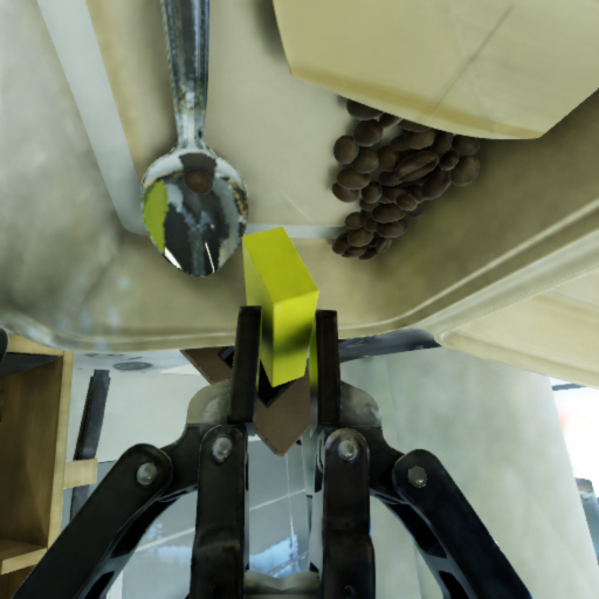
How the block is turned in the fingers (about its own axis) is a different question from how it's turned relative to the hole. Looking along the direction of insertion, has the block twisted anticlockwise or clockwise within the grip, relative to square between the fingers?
anticlockwise
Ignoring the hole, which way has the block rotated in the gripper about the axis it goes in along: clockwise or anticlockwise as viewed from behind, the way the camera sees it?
anticlockwise
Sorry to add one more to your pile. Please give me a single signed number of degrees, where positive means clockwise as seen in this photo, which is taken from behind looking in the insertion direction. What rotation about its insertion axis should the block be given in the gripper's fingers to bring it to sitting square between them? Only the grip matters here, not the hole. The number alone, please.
23
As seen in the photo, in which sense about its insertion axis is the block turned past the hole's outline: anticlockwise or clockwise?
clockwise
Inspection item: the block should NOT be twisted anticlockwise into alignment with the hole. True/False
False
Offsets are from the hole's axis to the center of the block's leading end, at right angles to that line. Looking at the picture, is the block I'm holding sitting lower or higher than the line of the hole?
higher
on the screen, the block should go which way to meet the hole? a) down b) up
a
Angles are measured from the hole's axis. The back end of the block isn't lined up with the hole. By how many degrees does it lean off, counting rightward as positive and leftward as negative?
-7°
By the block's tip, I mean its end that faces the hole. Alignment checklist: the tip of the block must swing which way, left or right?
left
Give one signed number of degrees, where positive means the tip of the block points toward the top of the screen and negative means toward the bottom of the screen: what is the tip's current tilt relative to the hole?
-17
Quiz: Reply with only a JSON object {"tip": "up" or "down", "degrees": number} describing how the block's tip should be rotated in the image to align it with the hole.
{"tip": "up", "degrees": 17}
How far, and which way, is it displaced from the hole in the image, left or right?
5.1 mm right
